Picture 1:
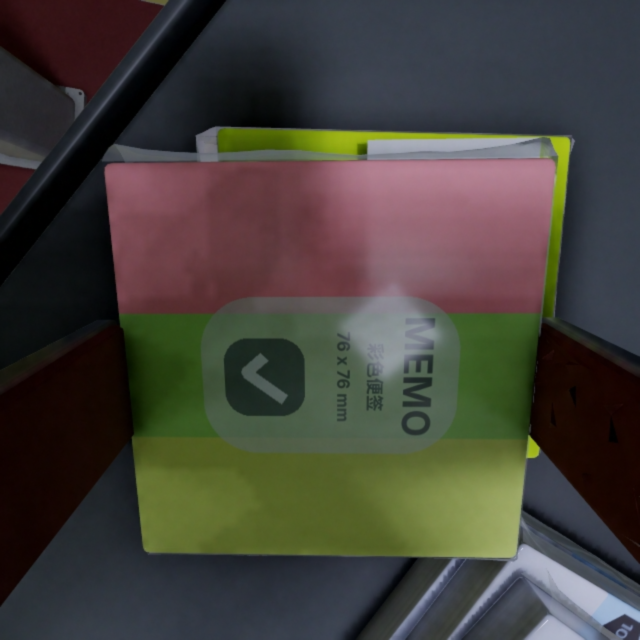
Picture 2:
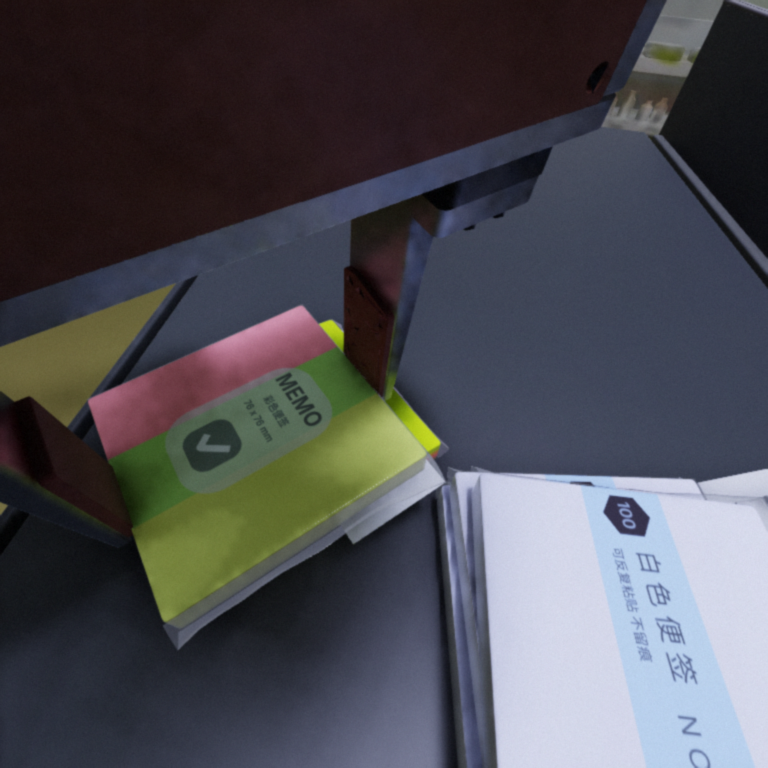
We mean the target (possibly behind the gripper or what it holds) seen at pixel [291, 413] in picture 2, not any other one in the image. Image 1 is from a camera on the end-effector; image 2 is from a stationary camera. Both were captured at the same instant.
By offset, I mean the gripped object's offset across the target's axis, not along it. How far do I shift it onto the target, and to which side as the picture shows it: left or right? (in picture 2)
12 mm to the right
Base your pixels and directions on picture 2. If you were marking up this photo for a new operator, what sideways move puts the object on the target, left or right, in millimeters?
Right, 12 mm
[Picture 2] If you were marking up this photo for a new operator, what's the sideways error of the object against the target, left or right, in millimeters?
Left, 12 mm
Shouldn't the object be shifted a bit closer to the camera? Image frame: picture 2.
No
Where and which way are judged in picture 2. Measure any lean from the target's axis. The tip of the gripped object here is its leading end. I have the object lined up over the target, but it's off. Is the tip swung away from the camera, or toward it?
Away from the camera.
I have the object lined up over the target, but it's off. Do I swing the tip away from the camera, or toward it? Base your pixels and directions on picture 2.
Toward the camera.
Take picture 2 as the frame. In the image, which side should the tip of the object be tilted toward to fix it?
Left
